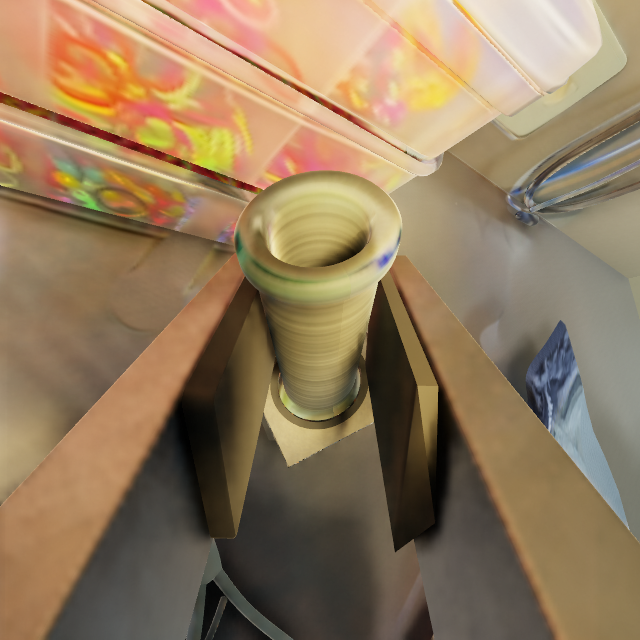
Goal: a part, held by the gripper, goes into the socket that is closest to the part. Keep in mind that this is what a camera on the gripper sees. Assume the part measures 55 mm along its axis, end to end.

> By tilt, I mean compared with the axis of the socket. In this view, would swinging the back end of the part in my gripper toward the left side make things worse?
Yes
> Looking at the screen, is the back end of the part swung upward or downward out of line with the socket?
upward
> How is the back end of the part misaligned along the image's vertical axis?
Tilted up
